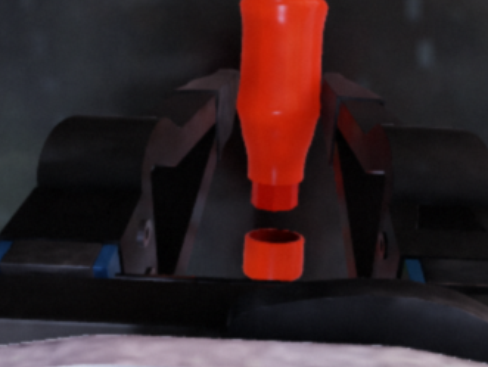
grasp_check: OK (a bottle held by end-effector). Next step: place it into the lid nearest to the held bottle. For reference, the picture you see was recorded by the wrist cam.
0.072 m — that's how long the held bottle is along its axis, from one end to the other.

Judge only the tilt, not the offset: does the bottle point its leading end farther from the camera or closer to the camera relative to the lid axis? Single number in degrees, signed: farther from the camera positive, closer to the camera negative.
7
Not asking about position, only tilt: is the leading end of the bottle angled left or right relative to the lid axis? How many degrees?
0°
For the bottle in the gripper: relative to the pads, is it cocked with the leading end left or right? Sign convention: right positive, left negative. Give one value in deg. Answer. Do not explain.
-1
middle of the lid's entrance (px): (274, 235)
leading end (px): (274, 203)
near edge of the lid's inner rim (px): (274, 242)
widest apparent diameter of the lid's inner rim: 50 px
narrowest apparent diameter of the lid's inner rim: 13 px
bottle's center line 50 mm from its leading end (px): (281, 58)
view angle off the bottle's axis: 72°
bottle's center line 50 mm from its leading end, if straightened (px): (282, 59)
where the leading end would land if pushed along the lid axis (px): (272, 236)
